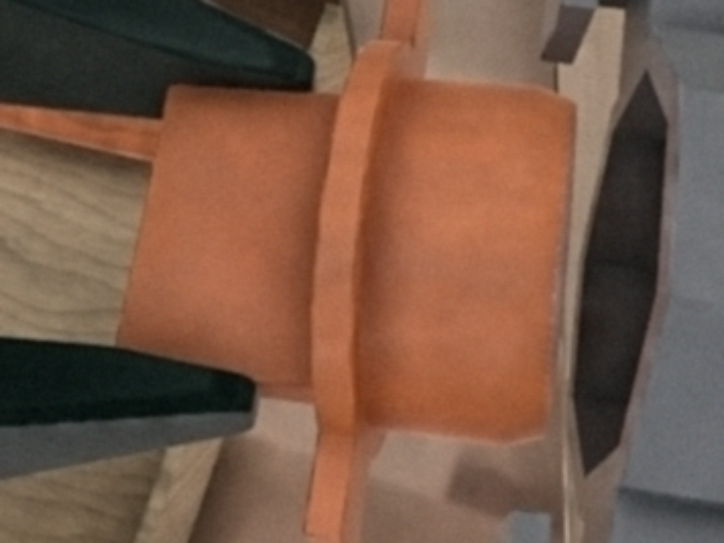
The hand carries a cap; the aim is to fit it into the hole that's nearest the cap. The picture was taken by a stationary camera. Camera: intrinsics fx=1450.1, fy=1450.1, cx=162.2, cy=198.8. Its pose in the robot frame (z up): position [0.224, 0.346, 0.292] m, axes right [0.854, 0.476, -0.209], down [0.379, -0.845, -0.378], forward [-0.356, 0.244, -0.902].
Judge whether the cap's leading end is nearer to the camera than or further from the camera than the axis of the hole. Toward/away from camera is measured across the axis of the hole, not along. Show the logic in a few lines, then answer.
Leading end at [562, 269], hole at [615, 274]
Gap along the axis ≈ 5.2 mm
Pushed straight in, it lands at [611, 276]
Its miss has a component of 3.4 px further from the camera
Scale that way ≈ 1.74 px/mm
Offset = 3.4 / 1.74 = 2.0 mm
Answer: Further
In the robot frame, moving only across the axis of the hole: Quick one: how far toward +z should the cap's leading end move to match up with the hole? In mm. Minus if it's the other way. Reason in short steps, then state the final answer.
Move toward the bottom of the picture ≈ -0.2 mm, along [0.25, -0.91, -0.34]
Move further from the camera ≈ -1.9 mm, along [-0.23, 0.28, -0.93]
z: -0.2 × -0.34 + -1.9 × -0.93 = 1.8 mm
Answer: +1.8
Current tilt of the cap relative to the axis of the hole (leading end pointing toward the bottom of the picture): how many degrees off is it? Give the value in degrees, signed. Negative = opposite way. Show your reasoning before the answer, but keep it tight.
Leading end at [562, 269]
30 mm back along its center line: [285, 242]
If it were straight, that would be at [280, 228]
The difference has a component of 14.3 px toward the bottom of the picture
At about 9.08 px/mm, that's 14.3 / 9.08 = 1.6 mm
Its rear end leans asin(1.6 / 30) = 3° that way, so its leading end points toward the top of the picture
Answer: -3
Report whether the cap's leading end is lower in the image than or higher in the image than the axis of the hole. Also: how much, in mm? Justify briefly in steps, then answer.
Leading end at [562, 269], hole at [615, 274]
Gap along the axis ≈ 5.2 mm
Pushed straight in, it lands at [611, 276]
Its miss has a component of 2.2 px toward the bottom of the picture
Scale that way ≈ 9.56 px/mm
Offset = 2.2 / 9.56 = 0.2 mm
Answer: 0.2 mm lower
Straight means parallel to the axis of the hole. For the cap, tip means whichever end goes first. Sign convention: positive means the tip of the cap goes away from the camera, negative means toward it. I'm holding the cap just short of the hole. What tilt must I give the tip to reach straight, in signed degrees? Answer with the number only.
10
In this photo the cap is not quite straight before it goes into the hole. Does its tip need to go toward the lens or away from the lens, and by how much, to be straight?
Away from the lens, 10°
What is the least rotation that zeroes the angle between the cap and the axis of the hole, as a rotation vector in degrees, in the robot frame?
[-3, 10, 1]
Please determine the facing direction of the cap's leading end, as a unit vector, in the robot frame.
[0.95, 0.31, 0.04]
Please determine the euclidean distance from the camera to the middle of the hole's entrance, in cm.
15.8 cm
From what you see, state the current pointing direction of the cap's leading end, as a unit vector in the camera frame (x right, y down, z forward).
[0.95, 0.08, -0.30]
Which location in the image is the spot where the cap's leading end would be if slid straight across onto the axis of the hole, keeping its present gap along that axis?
[565, 267]
